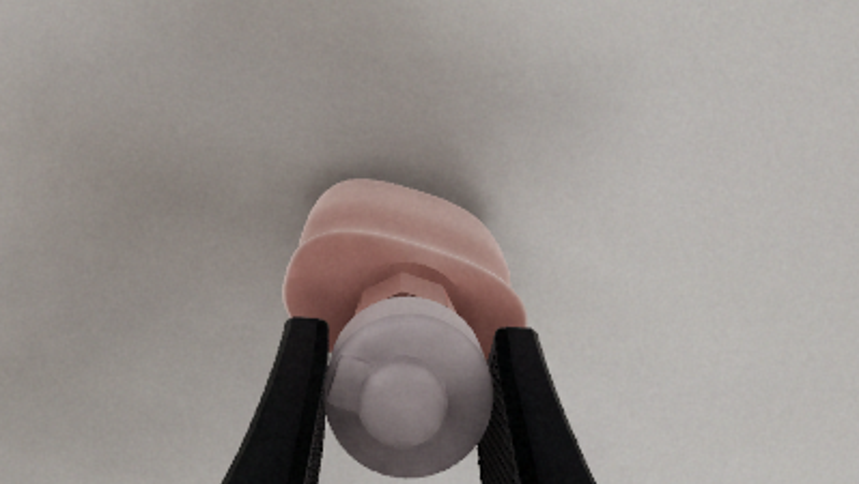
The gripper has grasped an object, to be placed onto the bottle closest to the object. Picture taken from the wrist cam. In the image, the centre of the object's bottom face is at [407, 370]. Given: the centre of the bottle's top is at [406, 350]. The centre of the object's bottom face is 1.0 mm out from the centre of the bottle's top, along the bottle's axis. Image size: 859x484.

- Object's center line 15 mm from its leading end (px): [408, 400]
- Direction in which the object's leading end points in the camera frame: [0.01, -0.11, 0.99]
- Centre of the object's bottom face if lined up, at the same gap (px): [406, 352]
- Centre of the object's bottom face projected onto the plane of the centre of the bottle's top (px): [407, 368]

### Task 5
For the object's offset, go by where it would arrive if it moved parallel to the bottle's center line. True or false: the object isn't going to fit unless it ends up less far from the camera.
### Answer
True

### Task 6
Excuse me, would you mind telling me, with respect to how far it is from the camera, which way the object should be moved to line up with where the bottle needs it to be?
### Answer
Nearer the camera

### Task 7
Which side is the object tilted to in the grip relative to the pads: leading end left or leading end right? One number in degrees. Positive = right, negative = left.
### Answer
2

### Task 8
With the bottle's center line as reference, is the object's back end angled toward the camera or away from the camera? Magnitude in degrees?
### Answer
Toward, 3 degrees
